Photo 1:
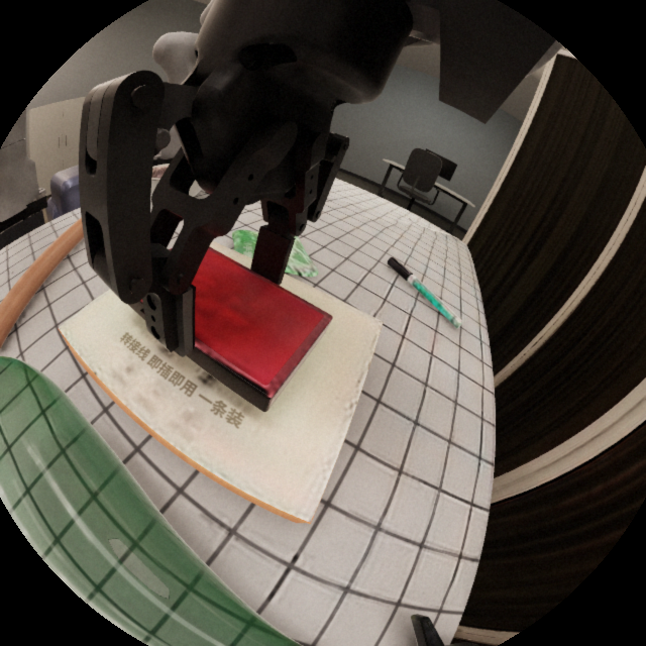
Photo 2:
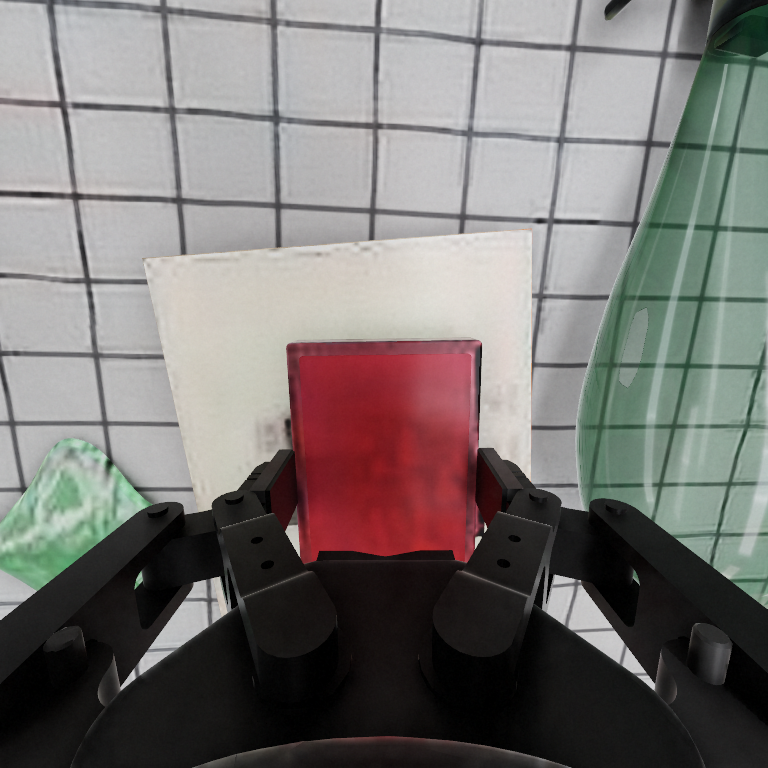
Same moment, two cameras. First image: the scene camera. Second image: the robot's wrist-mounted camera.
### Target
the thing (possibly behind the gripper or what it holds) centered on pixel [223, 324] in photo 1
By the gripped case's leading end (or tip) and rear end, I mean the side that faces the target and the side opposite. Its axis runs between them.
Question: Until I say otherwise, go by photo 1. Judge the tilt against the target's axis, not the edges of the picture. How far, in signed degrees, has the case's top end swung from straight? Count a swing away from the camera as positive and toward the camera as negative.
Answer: +3°
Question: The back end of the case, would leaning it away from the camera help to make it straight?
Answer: No
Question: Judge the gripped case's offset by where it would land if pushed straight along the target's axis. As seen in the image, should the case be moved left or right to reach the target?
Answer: Right
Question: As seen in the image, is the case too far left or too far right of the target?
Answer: Too far left
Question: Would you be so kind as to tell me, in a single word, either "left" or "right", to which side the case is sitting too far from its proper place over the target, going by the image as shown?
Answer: left
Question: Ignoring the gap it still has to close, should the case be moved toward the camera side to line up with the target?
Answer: No
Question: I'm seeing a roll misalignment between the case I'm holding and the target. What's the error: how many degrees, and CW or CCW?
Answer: 4° CW
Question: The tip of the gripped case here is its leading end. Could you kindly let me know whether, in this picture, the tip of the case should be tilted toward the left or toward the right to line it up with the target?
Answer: The tip should be tilted toward the right.
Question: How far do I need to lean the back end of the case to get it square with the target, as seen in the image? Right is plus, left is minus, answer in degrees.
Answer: -4°
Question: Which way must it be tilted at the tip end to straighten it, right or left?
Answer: right
